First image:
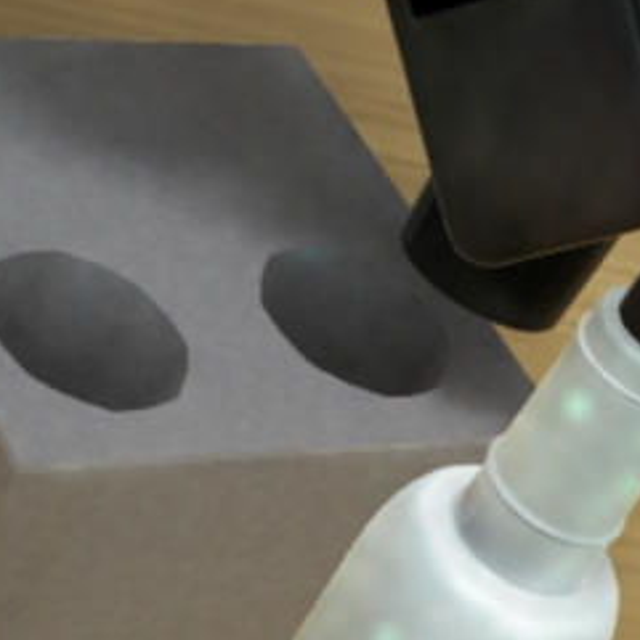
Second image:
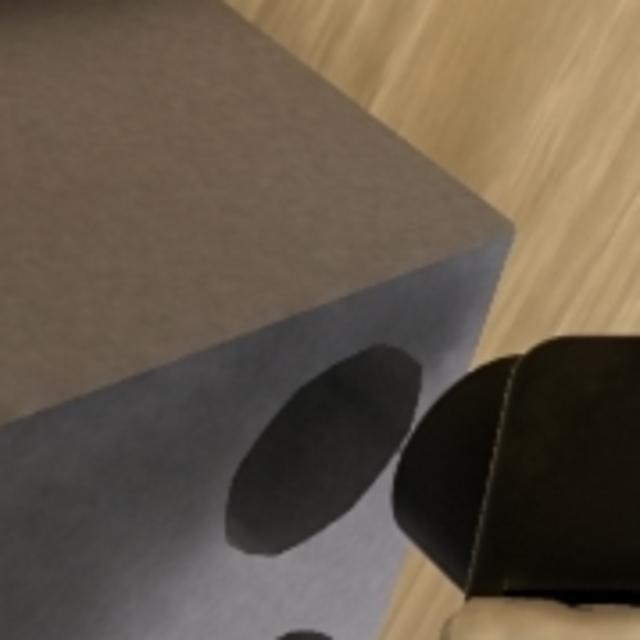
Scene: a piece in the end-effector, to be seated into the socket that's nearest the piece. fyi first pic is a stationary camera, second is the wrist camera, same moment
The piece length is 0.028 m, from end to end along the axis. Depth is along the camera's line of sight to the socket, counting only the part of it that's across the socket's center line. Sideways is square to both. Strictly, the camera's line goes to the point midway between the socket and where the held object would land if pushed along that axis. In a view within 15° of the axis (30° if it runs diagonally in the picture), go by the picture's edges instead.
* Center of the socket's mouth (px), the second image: (326, 452)
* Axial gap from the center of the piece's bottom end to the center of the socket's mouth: 9 mm
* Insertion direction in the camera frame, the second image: [-0.75, -0.56, 0.35]
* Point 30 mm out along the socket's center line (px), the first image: (513, 70)
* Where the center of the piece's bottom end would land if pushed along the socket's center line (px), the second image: (387, 374)
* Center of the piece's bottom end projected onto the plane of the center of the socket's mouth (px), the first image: (428, 353)
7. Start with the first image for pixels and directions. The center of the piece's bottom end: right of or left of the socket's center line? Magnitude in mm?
7 mm right
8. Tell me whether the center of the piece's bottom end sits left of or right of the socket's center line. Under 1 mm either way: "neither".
Right
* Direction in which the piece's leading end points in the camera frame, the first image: [-0.48, 0.81, 0.35]
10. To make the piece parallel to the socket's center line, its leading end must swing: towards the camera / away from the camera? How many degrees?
10.4° away
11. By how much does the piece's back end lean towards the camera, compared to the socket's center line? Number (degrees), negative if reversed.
-10.4
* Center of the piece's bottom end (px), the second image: (478, 449)
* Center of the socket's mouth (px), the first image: (356, 320)
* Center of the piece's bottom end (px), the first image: (477, 278)
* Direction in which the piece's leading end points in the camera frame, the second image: [-0.70, -0.49, 0.52]
